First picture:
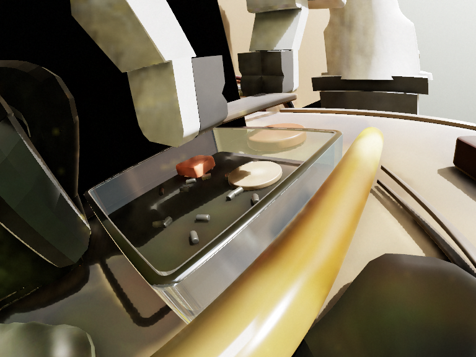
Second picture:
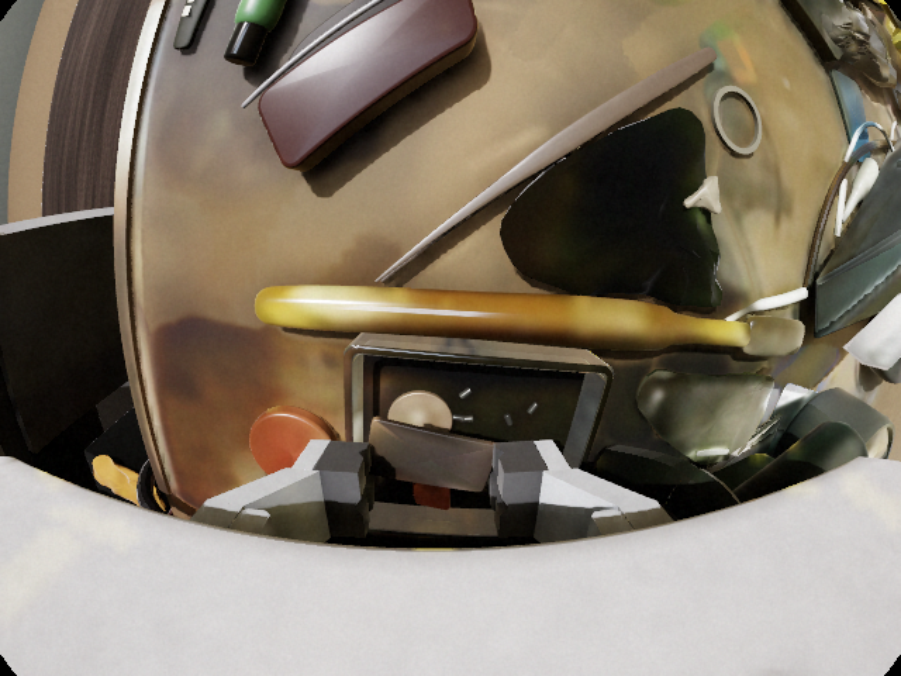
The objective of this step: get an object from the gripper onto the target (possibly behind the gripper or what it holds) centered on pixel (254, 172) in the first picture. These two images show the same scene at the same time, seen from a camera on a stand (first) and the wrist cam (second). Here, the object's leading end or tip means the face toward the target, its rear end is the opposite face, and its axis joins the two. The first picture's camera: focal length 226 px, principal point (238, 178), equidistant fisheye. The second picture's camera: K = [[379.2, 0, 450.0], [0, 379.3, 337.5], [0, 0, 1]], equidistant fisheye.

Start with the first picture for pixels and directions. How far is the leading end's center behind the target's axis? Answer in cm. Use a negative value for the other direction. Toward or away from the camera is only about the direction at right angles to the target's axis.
-0.65
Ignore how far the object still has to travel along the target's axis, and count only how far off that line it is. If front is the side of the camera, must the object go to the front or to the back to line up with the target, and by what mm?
To the back, 6.5 mm.
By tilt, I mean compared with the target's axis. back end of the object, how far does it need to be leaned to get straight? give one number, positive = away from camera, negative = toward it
+2.5°
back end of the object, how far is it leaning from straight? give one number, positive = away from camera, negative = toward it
-2.5°
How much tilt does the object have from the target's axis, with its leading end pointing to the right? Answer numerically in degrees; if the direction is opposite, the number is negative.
-2.3
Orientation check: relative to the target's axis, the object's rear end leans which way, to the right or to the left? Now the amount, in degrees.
2.3° right
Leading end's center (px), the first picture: (247, 108)
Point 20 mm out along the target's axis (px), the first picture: (243, 118)
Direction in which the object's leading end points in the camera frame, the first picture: [0.17, 0.87, 0.47]
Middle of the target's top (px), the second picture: (420, 421)
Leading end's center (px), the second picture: (431, 454)
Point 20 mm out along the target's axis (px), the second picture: (416, 461)
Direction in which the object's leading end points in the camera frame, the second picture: [-0.04, -0.28, 0.96]
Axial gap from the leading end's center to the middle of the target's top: 2.41 cm
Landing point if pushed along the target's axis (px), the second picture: (432, 405)
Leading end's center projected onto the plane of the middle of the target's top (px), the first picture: (261, 178)
